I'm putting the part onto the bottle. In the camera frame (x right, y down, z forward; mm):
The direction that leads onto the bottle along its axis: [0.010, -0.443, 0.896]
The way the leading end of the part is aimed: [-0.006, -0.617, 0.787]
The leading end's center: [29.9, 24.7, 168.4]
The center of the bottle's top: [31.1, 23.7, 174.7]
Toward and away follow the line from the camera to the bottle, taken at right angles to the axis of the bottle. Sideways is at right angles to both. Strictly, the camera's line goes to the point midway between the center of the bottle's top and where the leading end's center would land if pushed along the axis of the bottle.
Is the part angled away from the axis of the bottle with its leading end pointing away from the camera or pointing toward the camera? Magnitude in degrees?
toward, 12 degrees

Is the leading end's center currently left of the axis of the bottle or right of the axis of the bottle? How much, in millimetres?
left, 0.6 mm

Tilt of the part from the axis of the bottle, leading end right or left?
right

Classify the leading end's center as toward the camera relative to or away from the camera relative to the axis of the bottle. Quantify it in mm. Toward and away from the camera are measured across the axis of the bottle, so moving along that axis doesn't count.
toward, 2.2 mm
